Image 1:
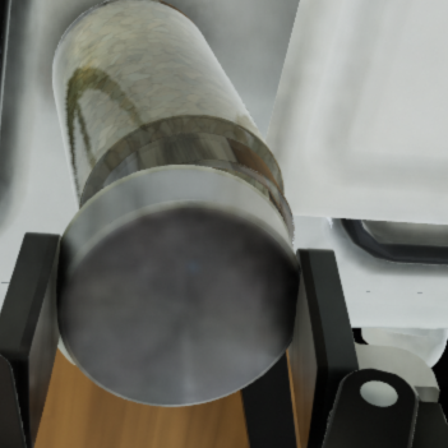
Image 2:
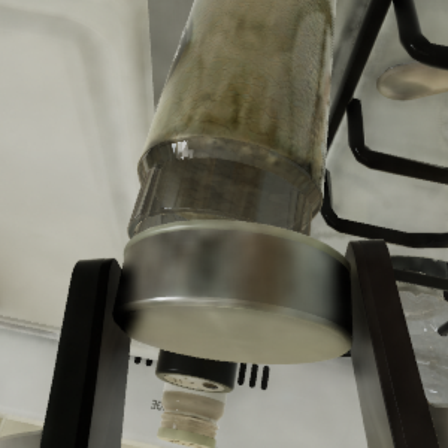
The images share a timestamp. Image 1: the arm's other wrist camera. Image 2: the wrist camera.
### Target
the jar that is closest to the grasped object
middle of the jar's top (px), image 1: (198, 248)
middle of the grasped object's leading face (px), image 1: (174, 269)
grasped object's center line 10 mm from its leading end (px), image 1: (180, 300)
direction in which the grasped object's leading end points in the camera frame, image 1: [-0.12, -0.47, 0.88]
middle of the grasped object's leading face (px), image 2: (237, 265)
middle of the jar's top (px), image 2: (215, 253)
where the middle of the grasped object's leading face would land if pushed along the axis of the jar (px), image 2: (239, 251)
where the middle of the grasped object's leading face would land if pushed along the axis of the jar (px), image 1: (171, 261)

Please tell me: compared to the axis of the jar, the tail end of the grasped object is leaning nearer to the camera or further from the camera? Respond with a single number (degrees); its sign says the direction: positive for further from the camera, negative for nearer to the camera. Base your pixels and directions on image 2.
1

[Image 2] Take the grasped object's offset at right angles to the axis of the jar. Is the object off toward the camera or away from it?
toward

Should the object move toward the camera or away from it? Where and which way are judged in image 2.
away

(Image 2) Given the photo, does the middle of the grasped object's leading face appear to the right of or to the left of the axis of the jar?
right

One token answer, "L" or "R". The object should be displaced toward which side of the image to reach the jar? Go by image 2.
L

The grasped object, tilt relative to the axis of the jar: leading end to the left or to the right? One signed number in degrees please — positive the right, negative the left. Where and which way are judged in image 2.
-4

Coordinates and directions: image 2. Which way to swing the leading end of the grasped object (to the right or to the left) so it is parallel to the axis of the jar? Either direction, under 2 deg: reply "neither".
right
